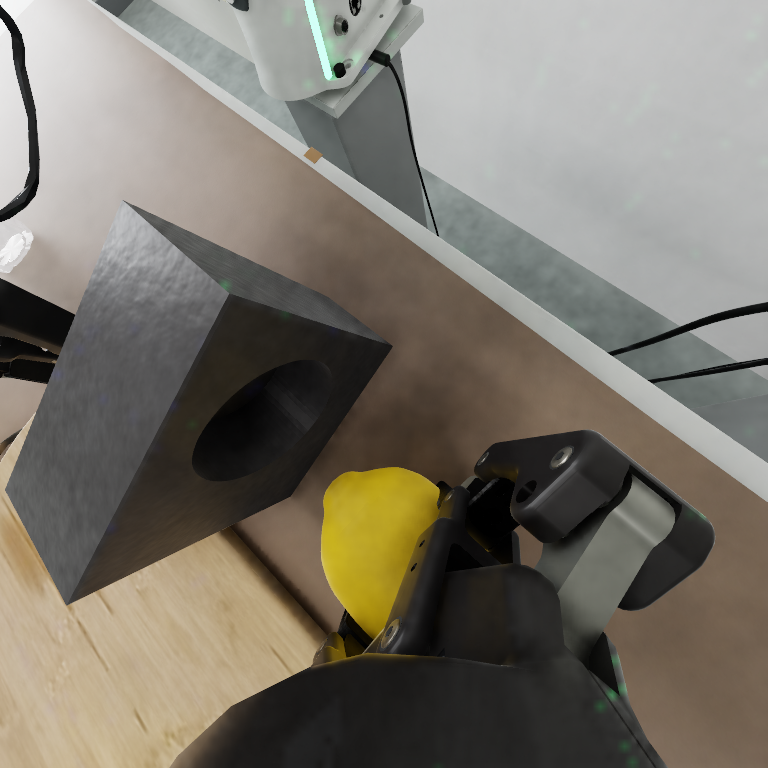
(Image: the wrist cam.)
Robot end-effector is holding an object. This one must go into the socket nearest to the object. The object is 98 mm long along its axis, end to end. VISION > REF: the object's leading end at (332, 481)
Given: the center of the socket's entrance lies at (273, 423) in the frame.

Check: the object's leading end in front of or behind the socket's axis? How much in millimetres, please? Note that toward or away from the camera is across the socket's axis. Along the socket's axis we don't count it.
24.3 mm behind

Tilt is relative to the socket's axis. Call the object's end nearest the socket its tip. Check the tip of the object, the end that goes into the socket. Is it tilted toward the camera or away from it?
Toward the camera
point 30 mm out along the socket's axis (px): (321, 471)
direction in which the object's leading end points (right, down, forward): [-0.72, -0.67, 0.15]
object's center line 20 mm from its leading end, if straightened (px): (363, 512)
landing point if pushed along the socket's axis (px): (290, 438)
